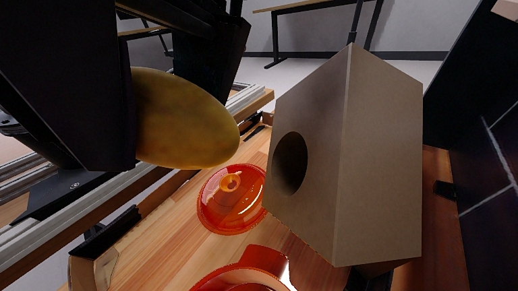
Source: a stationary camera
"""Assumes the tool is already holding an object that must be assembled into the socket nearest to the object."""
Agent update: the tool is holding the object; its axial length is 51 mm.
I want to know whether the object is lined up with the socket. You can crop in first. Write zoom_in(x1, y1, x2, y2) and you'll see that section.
zoom_in(120, 11, 400, 291)
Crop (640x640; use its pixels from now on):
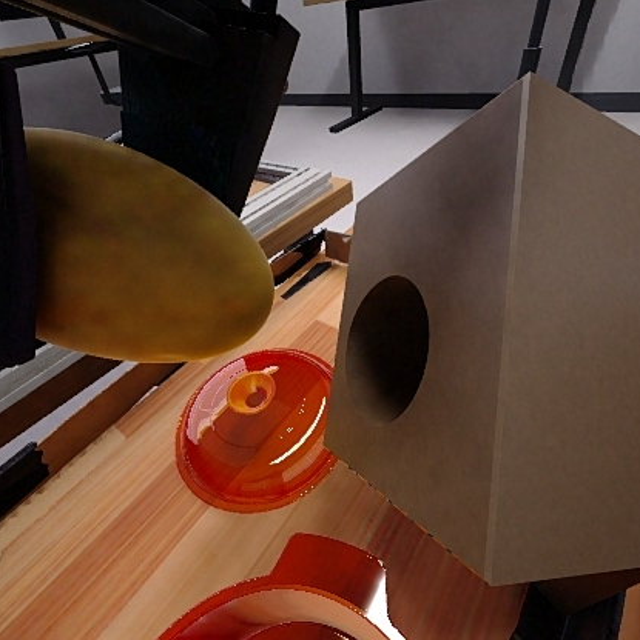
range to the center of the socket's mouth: 8.2 cm

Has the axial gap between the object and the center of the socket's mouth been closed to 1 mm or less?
no

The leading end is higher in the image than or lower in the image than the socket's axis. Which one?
higher

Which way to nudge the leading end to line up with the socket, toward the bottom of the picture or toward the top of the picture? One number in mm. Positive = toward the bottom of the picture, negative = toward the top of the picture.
3.4
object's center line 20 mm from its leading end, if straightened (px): (159, 292)
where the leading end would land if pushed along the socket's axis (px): (389, 333)
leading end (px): (267, 311)
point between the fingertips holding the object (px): (93, 272)
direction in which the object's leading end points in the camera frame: [0.85, 0.35, 0.40]
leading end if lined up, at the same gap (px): (261, 327)

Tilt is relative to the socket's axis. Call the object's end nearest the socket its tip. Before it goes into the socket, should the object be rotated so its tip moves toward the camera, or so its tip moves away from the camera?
It should be rotated so its tip moves toward the camera.
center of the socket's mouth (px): (379, 346)

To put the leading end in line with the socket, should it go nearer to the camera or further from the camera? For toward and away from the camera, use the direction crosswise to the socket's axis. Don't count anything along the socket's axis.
further
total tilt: 11°
